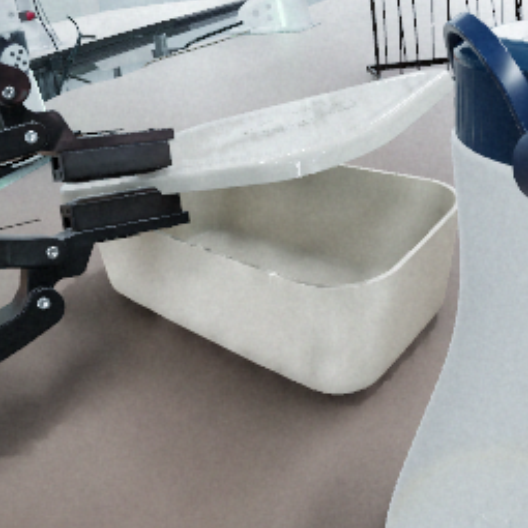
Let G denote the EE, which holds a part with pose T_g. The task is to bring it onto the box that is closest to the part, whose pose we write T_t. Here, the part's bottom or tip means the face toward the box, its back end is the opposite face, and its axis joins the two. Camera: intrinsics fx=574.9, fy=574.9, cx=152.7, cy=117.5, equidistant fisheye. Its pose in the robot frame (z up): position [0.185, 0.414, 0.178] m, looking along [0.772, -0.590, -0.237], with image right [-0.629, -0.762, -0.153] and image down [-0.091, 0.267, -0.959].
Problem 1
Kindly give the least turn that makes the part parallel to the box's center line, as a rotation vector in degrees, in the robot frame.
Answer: [2, -15, 0]

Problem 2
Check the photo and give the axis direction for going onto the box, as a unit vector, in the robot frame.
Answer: [0.00, 0.00, -1.00]

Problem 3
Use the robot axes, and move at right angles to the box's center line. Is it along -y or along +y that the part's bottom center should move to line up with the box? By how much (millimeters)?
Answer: -y, 9.7 mm

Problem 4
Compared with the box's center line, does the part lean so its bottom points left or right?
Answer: Right

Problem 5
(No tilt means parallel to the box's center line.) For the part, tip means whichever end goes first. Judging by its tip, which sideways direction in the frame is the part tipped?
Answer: Right

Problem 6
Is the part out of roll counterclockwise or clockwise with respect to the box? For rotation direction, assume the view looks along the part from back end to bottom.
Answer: Counterclockwise

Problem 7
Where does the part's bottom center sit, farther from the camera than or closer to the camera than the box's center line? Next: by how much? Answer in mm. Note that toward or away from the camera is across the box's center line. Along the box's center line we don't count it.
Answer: Unclear from this view: probably between 15.0 mm closer and 3.0 mm closer. A closer look or another angle would help.

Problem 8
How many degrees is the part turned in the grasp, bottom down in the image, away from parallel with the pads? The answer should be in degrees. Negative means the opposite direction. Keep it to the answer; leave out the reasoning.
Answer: 76.0

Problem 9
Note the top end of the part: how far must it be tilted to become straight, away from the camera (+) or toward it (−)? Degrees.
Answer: -8.4°

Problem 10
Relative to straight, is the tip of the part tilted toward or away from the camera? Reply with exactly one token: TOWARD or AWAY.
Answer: TOWARD
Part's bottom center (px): (239, 147)
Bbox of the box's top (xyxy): [86, 145, 460, 287]
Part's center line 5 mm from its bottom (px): (236, 137)
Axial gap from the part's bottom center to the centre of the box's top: 29.2 mm
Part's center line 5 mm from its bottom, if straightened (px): (238, 137)
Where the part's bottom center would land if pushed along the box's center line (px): (246, 202)
